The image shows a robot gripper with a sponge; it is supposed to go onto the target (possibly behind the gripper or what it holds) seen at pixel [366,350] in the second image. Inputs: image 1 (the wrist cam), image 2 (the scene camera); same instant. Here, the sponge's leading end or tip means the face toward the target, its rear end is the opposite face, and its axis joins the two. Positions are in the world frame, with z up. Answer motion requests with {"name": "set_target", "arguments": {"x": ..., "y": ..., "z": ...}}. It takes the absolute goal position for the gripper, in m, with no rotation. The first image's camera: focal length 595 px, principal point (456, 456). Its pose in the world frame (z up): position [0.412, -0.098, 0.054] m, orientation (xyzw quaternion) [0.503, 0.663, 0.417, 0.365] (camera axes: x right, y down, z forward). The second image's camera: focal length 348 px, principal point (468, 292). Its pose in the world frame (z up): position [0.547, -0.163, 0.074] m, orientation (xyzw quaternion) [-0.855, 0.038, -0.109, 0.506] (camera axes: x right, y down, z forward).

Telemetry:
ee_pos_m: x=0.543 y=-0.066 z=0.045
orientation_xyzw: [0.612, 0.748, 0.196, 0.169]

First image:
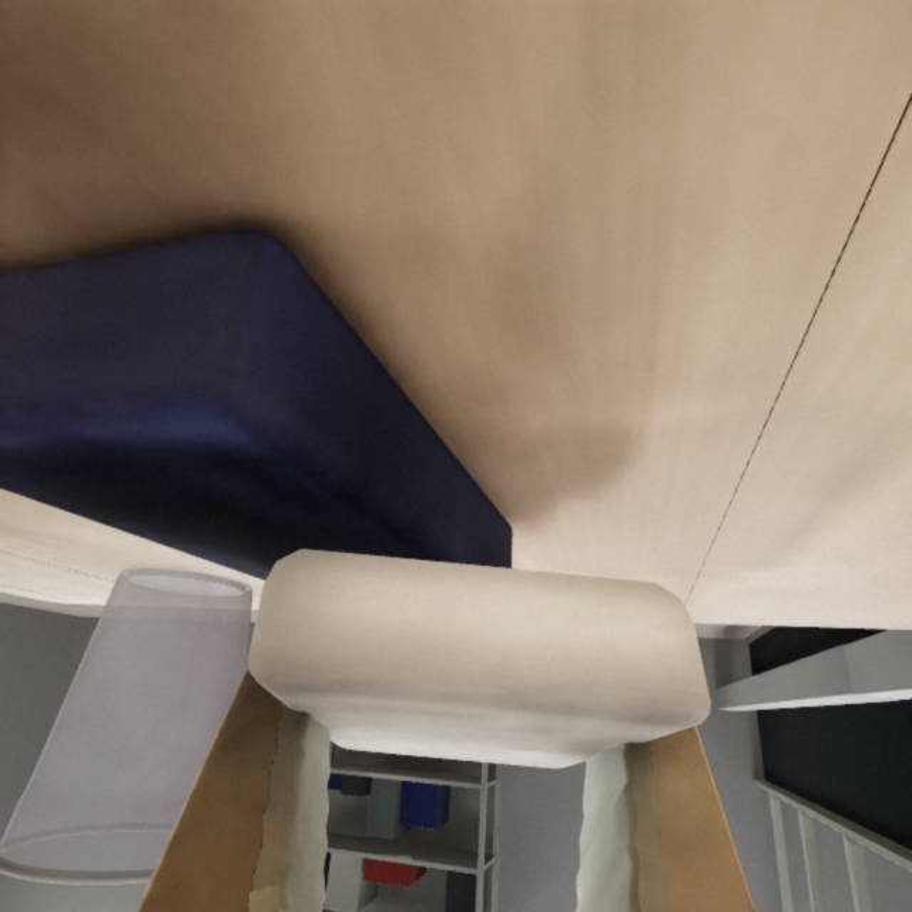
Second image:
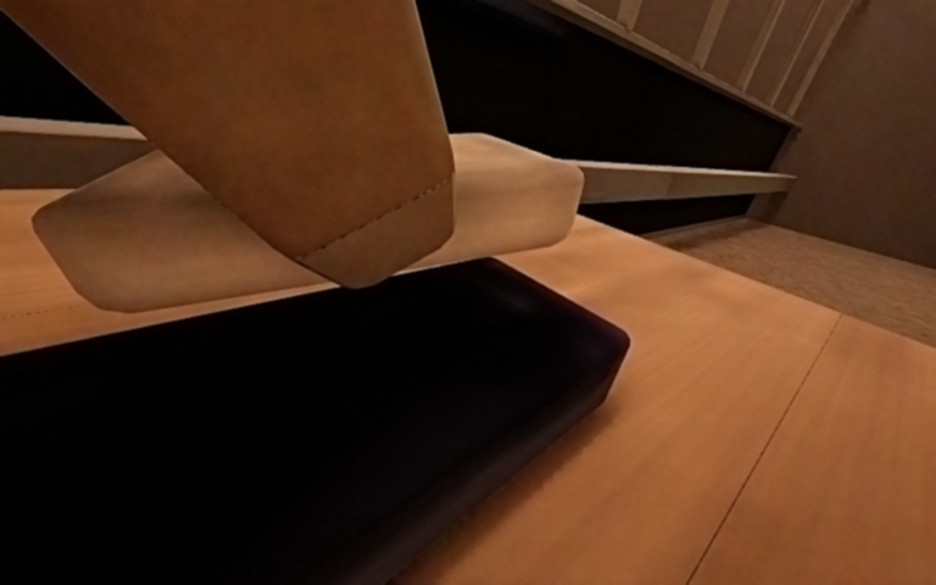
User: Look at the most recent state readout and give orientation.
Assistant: [0.612, 0.748, 0.196, 0.169]

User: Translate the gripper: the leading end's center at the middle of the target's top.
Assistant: {"name": "set_target", "arguments": {"x": 0.546, "y": -0.101, "z": 0.032}}

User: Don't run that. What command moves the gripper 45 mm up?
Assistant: {"name": "set_target", "arguments": {"x": 0.543, "y": -0.066, "z": 0.090}}
